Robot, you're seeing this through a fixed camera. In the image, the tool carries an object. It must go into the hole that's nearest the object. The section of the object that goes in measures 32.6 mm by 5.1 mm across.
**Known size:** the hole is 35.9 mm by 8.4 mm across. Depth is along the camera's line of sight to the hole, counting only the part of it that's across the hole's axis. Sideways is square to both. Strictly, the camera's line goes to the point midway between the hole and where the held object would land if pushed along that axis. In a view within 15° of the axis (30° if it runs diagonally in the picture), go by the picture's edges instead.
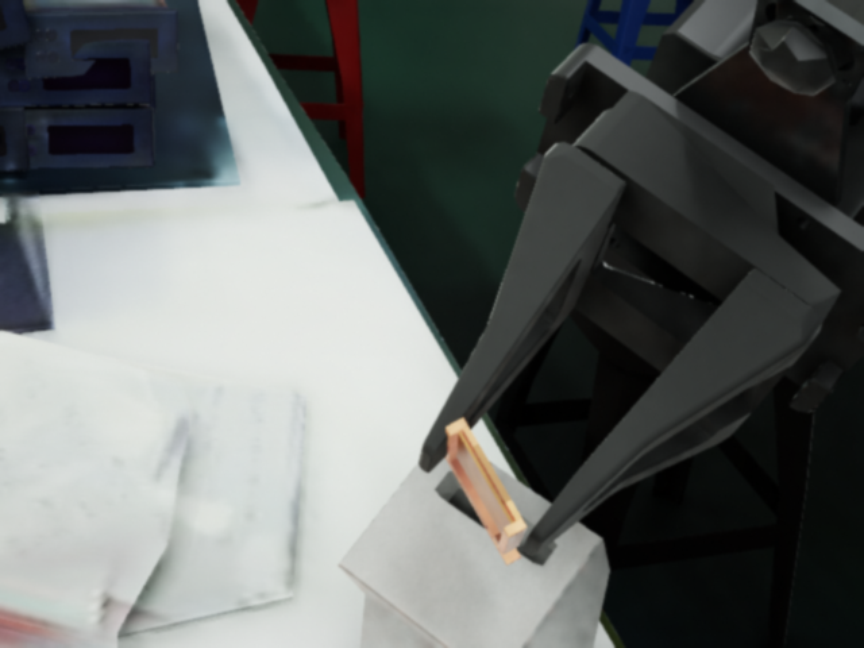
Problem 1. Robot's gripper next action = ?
Swing the object's back end 6° to the left and 11° further from the camera, pivoting on its leading end. Roll it 23° anticlockwise, as seen from its back end. Move the object 2.0 mm to the right and 1.1 mm further from the camera. Then push it straight in.
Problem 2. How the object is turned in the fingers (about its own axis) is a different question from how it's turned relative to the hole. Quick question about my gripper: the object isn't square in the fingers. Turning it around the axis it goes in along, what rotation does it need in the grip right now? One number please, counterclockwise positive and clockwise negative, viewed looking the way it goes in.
22°
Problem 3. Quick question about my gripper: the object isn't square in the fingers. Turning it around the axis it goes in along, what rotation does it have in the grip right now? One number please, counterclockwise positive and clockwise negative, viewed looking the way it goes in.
-22°
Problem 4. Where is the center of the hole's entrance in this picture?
(495, 516)
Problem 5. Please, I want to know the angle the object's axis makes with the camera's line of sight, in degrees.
10°
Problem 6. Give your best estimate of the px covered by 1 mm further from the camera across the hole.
3.6
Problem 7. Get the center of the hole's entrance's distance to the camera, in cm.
33.3 cm
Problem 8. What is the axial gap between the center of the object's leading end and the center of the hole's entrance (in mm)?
16.4 mm
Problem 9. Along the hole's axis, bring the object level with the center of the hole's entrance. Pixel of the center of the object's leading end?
(490, 523)
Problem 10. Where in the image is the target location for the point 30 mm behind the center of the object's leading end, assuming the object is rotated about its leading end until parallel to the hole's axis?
(461, 464)
